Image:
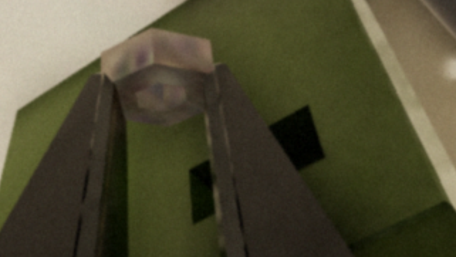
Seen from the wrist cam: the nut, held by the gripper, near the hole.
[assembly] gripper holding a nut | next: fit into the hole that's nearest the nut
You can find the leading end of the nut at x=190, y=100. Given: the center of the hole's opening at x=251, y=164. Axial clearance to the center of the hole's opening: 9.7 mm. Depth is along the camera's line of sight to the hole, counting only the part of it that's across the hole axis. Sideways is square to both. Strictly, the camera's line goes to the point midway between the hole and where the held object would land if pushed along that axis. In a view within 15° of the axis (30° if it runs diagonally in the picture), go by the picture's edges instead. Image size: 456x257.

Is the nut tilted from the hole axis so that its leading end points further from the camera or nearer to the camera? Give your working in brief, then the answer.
If it were straight, the nut would be seen about 56° from end-on
It's seen about 42° from end-on
Its tail end leans 56 - 42 = 14° nearer to the camera, so its leading end points further from the camera
Answer: Further

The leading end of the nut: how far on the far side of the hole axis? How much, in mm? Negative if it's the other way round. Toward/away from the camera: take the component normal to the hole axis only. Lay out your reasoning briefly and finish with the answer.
Leading end at x=190, y=100, hole at x=251, y=164
Gap along the axis ≈ 9.7 mm
Pushed straight in, it lands at x=240, y=150
Its miss has a component of 16.8 px further from the camera
Scale that way ≈ 5.93 px/mm
Offset = 16.8 / 5.93 = 2.8 mm
Answer: +2.8

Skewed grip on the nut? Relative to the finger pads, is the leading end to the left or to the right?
Right

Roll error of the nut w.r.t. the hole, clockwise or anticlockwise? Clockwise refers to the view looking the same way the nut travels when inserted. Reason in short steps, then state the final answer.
Across its leading end, its midline runs from x=160, y=112 to x=222, y=86
Matched to the hole, that would run from x=161, y=118 to x=220, y=81
So it's rolled about 10° clockwise
Answer: Clockwise

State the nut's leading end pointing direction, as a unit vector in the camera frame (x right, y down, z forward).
[0.56, 0.43, 0.71]

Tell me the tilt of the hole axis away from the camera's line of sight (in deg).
49

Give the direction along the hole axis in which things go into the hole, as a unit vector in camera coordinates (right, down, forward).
[0.58, 0.63, 0.51]

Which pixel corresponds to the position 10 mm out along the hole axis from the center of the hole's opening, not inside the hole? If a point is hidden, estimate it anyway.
x=198, y=111

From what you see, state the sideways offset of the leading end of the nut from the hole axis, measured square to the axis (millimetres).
2.8
